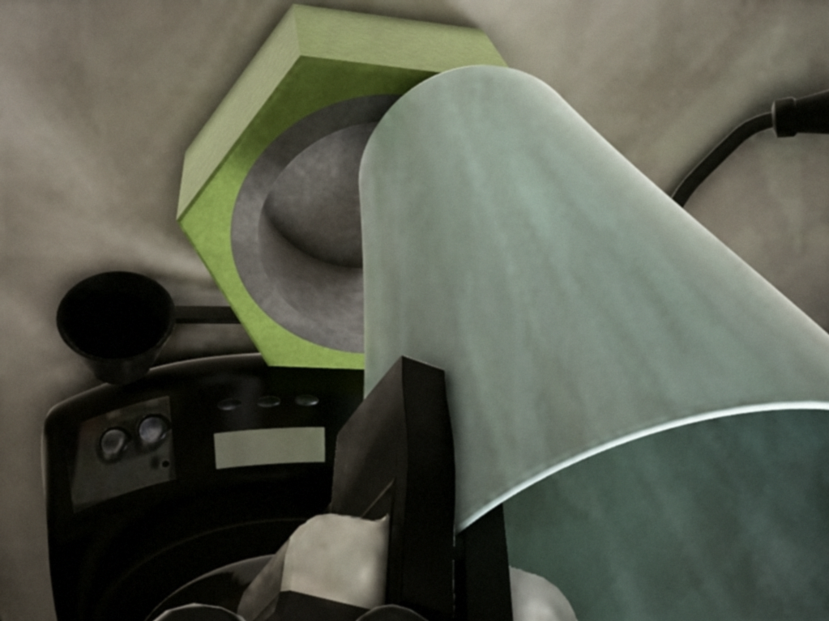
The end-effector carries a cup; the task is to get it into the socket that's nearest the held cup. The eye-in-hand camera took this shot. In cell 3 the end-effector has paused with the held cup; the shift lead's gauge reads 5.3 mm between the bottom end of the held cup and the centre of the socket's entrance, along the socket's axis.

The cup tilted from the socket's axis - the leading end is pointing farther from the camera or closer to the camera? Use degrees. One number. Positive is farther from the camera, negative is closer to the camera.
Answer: -5
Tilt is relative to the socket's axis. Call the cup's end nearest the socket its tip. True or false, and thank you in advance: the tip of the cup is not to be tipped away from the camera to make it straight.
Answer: False
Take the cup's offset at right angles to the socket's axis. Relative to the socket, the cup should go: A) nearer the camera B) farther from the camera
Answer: B
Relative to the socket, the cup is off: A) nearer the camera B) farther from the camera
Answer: A
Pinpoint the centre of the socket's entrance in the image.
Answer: [382, 237]
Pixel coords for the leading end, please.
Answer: [468, 165]
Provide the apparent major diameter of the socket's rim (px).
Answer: 247 px
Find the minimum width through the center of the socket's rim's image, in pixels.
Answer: 210 px
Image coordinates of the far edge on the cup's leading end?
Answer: [491, 246]
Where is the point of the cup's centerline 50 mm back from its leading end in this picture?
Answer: [521, 284]
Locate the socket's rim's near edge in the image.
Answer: [340, 129]
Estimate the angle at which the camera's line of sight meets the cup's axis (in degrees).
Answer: 34°
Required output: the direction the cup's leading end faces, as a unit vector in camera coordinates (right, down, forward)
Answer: [-0.18, -0.64, 0.75]
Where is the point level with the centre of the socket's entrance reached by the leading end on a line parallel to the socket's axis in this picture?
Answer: [464, 156]
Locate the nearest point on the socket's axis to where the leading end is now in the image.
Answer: [385, 247]
